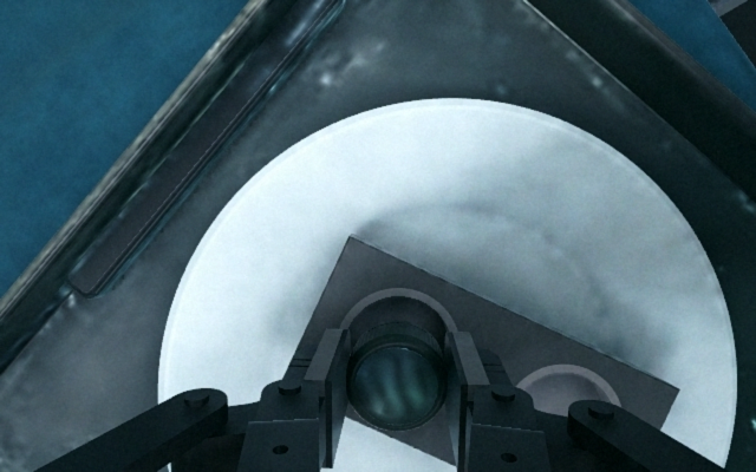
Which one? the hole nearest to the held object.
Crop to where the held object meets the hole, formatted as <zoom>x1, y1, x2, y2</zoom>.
<zoom>240, 240, 470, 470</zoom>
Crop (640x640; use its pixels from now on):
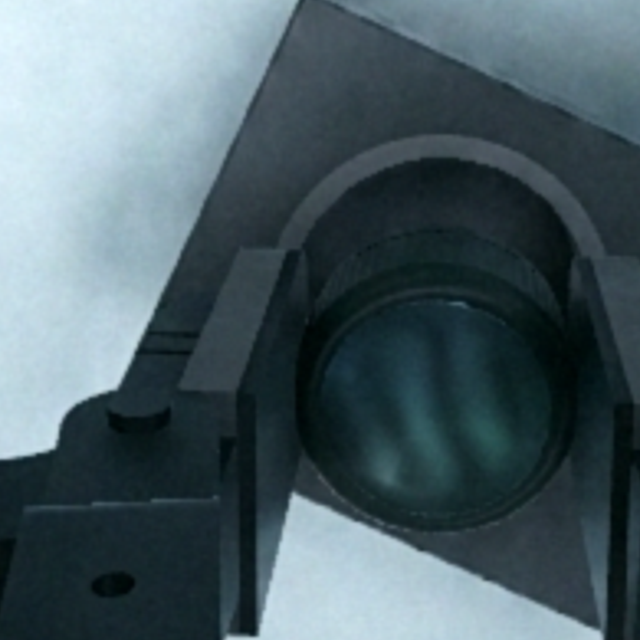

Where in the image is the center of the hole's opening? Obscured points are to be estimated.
[440, 309]

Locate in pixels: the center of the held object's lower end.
[437, 345]

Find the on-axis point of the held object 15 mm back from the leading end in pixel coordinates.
[435, 406]

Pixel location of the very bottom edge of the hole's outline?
[439, 459]

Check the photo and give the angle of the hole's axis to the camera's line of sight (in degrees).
14°

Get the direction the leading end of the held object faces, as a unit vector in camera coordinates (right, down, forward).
[0.05, -0.17, 0.98]

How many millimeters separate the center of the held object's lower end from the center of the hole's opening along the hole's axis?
Can't tell exactly from nearly end-on: probably 0 to 11 mm. A look from the side would help.

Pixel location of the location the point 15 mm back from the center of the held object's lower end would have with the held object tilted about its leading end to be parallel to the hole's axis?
[446, 385]

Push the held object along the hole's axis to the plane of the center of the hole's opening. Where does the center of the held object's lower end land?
[435, 336]

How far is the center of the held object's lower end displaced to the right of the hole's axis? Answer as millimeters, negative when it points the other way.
-0.5

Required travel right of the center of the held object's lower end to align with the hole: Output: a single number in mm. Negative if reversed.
0.5

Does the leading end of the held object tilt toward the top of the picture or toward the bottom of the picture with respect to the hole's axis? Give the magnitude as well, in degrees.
up, 8°

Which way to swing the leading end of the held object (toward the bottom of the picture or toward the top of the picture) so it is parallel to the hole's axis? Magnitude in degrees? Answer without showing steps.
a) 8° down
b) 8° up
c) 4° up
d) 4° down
a

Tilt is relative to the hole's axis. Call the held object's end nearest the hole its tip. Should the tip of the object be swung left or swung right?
It should be swung left.

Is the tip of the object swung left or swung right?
It's swung right.

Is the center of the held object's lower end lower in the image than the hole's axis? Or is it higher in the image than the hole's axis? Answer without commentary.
lower

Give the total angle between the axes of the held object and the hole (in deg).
9°
